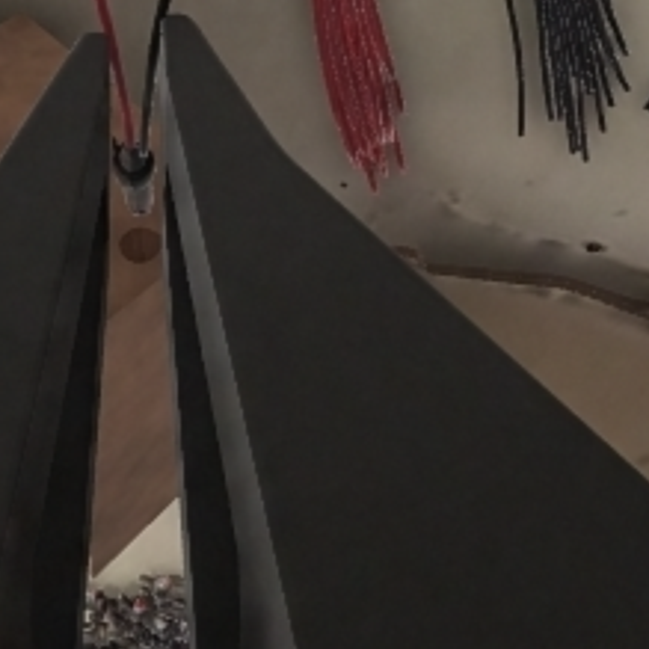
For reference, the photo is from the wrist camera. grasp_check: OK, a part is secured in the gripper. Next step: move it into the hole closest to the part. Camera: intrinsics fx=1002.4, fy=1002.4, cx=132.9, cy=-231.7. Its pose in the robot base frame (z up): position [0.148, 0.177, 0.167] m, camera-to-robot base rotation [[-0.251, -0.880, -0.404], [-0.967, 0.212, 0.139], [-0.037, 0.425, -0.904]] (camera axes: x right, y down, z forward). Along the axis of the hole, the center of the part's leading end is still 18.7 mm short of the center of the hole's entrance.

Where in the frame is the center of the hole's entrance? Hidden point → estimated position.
(142, 244)

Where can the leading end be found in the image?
(139, 204)

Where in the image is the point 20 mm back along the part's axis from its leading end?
(131, 139)

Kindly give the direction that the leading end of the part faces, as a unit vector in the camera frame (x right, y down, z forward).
[0.06, 0.71, 0.70]

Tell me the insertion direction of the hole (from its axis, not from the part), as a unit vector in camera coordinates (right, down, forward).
[0.06, 0.90, 0.42]

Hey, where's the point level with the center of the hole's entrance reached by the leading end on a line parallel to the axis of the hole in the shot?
(147, 296)

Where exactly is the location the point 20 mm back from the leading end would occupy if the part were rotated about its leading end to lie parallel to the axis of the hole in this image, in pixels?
(131, 94)

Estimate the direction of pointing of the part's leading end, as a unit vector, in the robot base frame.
[-0.92, 0.19, -0.33]

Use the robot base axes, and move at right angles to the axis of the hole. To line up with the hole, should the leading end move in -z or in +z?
-z

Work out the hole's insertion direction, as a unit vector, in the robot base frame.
[-0.98, 0.19, 0.00]

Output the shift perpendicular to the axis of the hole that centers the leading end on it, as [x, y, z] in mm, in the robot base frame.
[0.2, 0.9, -9.0]

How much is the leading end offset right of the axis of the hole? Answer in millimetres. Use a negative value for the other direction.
0.1

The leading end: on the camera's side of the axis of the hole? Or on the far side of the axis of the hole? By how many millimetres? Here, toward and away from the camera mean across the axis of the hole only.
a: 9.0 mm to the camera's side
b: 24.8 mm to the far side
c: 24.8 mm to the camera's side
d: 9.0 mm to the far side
a

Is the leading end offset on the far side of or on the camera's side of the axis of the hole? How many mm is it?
9.0 mm to the camera's side

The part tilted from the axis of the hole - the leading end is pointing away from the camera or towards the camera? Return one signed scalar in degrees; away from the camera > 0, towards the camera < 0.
19

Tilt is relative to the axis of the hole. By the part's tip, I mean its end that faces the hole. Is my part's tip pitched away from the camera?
Yes.
